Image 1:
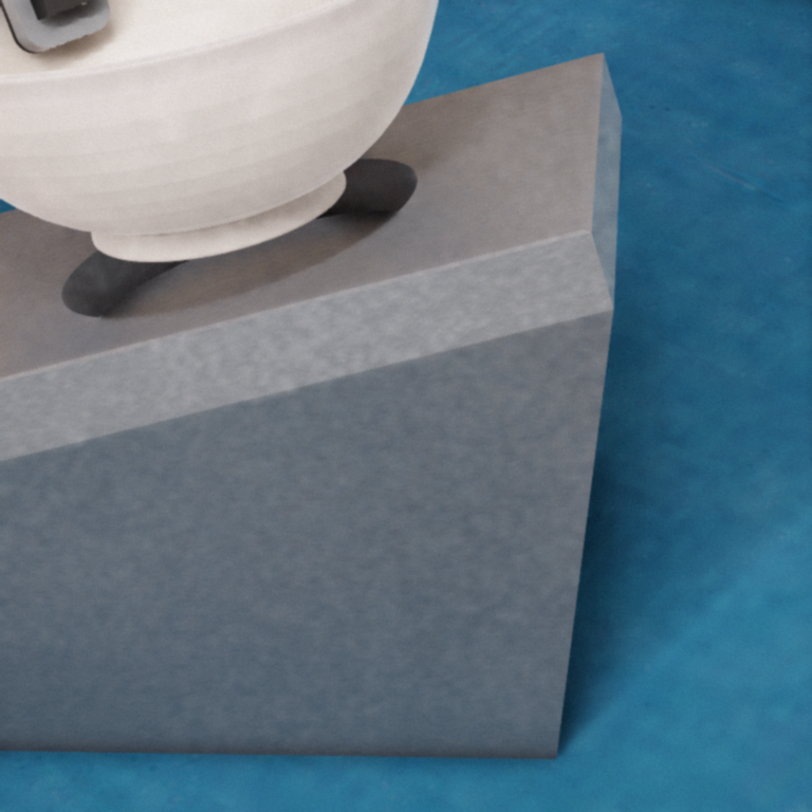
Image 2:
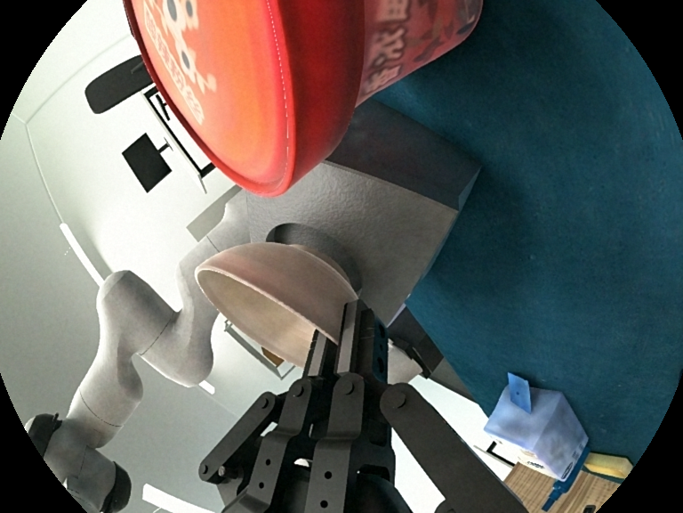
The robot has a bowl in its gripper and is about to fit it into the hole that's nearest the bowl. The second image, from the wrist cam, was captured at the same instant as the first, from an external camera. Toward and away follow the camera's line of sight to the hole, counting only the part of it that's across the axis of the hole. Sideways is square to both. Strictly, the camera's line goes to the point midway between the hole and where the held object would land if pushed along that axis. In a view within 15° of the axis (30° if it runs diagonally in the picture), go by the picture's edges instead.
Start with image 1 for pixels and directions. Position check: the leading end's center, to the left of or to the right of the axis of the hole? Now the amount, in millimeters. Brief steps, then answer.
Leading end at (220, 210), hole at (240, 234)
Gap along the axis ≈ 4.9 mm
Pushed straight in, it lands at (227, 230)
Its miss has a component of 11.1 px to the left
Scale that way ≈ 4.64 px/mm
Offset = 11.1 / 4.64 = 2.4 mm
Answer: 2.4 mm left
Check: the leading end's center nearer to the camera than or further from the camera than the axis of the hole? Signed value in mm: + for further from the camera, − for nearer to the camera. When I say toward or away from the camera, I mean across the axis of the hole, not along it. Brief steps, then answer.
Image 1: leading end at (220, 210), hole at (240, 234)
Image 2: leading end at (315, 274), hole at (311, 270)
Let g be the gap along the axis, d the offset away from image 1's camera, and s the offset to the right in image 1
s ≈ -2.4 mm
In image 1 it looks 6.4 mm out along the axis: 0.96 g + 0.28 d = 6.4
In image 2 it looks 4.0 mm across the axis (right is positive): 0.86 d + 0.52 s = 4.0
Solving: g = 4.9 mm, d = 6.1 mm
Answer: 6.1
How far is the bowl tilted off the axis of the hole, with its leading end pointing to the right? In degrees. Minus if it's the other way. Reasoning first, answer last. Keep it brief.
Leading end at (220, 210)
30 mm back along its center line: (189, 79)
If it were straight, that would be at (175, 81)
The difference has a component of 13.6 px to the right
At about 4.72 px/mm, that's 13.6 / 4.72 = 2.9 mm
Its rear end leans asin(2.9 / 30) = 6° that way, so its leading end points to the left
Answer: -6
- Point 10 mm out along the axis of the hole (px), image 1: (225, 192)
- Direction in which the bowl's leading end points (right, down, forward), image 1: [0.19, 0.89, 0.40]
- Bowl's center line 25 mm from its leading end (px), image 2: (297, 302)
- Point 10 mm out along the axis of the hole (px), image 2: (304, 279)
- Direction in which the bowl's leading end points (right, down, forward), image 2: [0.42, -0.69, 0.59]
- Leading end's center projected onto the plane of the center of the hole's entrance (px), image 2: (318, 269)
